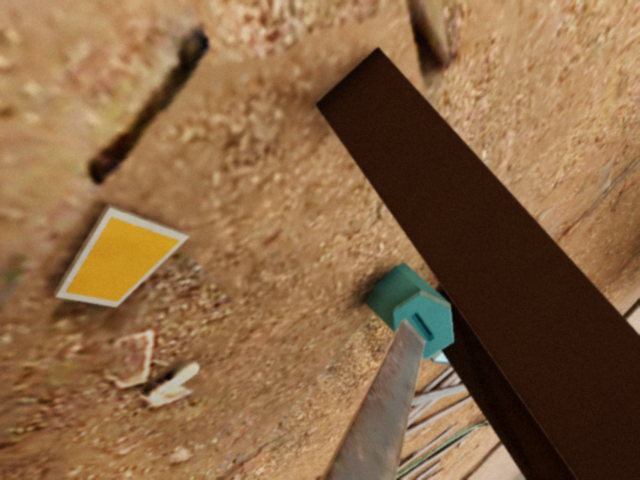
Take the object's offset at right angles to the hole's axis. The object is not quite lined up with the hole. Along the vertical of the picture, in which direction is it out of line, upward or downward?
Upward
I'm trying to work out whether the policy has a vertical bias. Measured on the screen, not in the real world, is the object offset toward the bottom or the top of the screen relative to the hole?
Top
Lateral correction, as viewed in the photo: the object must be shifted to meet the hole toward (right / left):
Right
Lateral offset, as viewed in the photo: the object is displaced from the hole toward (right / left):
Left
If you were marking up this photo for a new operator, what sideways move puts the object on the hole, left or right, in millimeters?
Right, 4.4 mm
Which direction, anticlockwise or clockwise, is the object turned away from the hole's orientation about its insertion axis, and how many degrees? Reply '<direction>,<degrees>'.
anticlockwise,7
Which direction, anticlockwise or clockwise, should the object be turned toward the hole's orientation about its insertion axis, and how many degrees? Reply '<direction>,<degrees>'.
clockwise,7
